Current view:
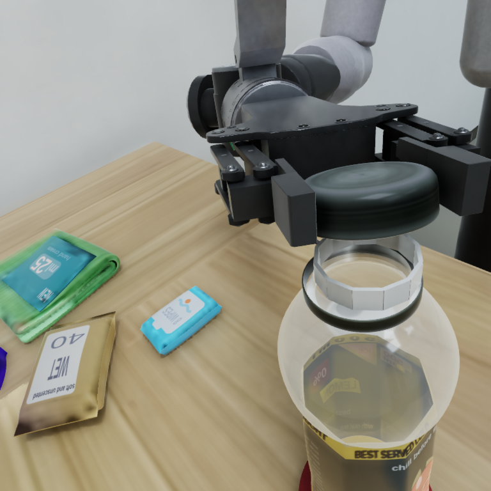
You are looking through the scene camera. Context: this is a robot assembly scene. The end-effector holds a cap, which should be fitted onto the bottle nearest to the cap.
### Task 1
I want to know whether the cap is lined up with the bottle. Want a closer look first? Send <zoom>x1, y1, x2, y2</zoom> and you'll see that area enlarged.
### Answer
<zoom>220, 130, 430, 340</zoom>
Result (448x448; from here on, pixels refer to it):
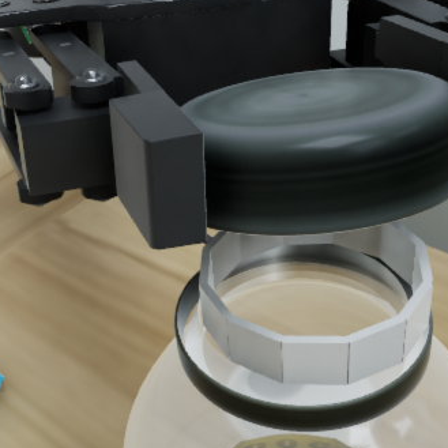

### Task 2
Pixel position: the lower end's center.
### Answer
(308,183)

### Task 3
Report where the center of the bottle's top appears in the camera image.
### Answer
(310,264)

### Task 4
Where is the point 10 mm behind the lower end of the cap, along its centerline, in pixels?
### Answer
(304,116)

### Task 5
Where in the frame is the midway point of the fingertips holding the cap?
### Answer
(357,156)

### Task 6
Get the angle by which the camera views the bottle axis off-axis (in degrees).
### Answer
49

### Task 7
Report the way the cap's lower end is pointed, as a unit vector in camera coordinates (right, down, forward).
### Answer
[0.18, 0.92, 0.35]

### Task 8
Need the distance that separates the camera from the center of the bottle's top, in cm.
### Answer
13.7 cm

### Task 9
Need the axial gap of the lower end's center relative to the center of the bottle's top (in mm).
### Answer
16.2

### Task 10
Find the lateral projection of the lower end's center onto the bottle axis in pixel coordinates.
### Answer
(309,180)

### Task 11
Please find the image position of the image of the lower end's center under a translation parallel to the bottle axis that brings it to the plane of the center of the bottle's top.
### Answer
(309,266)

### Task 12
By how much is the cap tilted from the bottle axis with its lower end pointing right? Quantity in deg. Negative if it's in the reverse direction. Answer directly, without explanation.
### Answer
4

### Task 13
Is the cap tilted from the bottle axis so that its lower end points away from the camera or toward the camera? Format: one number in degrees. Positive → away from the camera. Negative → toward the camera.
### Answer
-17
